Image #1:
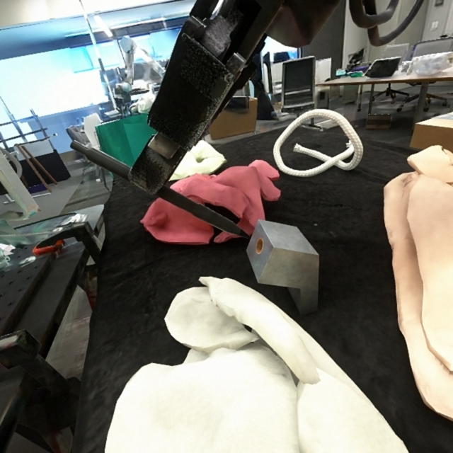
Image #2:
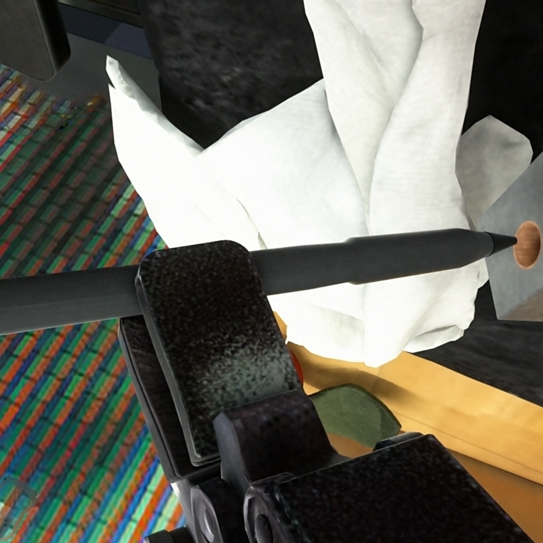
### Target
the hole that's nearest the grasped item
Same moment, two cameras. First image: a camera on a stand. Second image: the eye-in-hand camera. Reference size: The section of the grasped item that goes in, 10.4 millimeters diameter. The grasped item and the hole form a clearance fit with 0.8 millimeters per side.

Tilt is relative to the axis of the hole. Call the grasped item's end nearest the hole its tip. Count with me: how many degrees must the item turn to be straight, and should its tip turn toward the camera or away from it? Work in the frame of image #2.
14 degrees, toward the camera.

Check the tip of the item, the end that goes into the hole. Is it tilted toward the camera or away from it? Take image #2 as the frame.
Away from it

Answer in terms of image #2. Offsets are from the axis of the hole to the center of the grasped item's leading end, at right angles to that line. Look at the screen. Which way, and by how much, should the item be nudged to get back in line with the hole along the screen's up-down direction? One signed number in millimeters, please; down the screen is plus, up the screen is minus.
+1.0 mm

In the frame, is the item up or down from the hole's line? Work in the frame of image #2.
It's up from the line in the frame.

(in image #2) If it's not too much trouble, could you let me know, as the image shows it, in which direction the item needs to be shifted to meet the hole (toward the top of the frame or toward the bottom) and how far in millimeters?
Toward the bottom of the frame, 1.0 mm

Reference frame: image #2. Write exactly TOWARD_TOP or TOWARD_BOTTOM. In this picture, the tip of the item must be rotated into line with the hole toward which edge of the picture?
TOWARD_BOTTOM

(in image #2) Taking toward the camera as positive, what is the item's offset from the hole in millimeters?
6.8 mm

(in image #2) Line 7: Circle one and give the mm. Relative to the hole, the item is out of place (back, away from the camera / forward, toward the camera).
Forward, toward the camera, 6.8 mm
